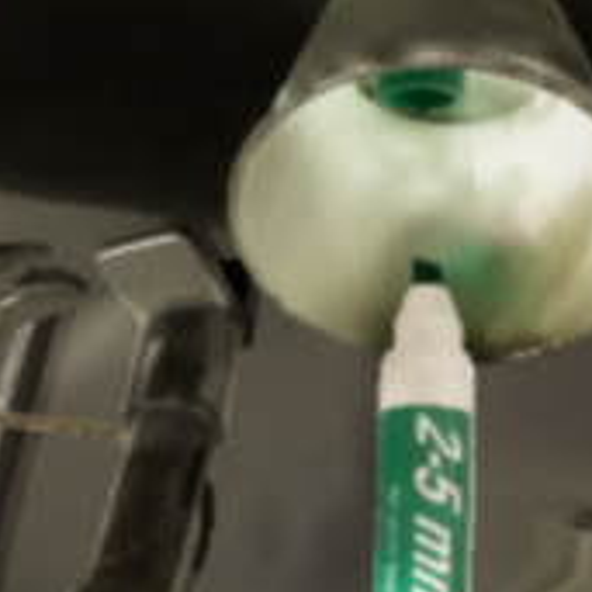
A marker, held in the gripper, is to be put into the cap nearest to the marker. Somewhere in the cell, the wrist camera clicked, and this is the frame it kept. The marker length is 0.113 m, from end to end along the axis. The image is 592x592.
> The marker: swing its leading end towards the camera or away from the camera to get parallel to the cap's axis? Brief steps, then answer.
If it were straight, the marker would be seen about 80° from end-on
It's seen about 67° from end-on
Its tail end leans 80 - 67 = 13° towards the camera, so its leading end points away from the camera
Final answer: Towards
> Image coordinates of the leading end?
(424, 259)
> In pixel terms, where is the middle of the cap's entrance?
(421, 98)
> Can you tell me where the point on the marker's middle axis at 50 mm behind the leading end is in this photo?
(420, 522)
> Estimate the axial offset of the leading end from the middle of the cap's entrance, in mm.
29.7 mm
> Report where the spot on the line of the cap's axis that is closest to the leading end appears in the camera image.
(424, 252)
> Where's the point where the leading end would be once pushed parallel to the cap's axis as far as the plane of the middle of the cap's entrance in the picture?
(421, 110)
